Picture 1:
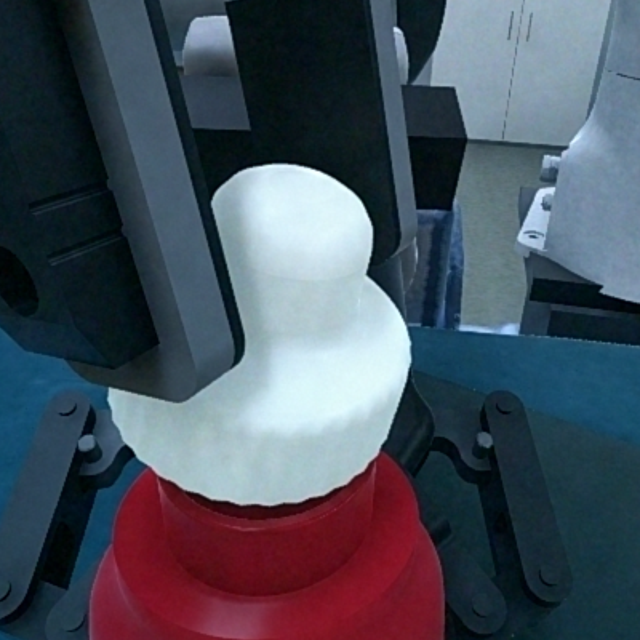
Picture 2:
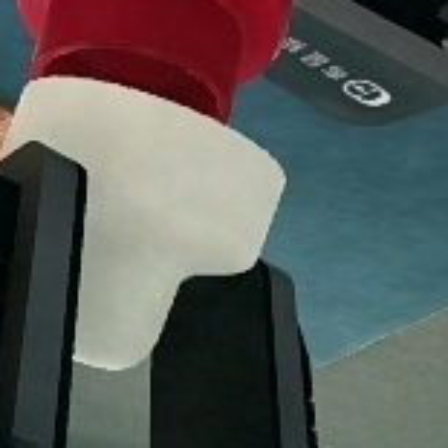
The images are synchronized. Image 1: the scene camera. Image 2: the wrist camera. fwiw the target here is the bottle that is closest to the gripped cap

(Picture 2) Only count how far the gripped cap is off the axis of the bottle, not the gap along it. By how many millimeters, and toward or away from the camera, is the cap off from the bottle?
1.8 mm toward the camera.
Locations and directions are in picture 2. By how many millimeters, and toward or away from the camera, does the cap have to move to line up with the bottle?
1.8 mm away from the camera.
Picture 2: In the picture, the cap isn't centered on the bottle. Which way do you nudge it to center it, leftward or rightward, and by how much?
Leftward, 4.6 mm
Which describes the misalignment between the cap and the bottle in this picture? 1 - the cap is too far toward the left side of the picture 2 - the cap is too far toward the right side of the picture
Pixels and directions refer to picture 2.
2
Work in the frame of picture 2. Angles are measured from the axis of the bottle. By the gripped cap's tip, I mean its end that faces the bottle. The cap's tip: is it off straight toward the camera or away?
Toward, by 11°.
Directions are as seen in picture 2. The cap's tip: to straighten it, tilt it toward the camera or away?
Away, by 11°.
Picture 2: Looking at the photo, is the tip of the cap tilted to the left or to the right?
To the right.
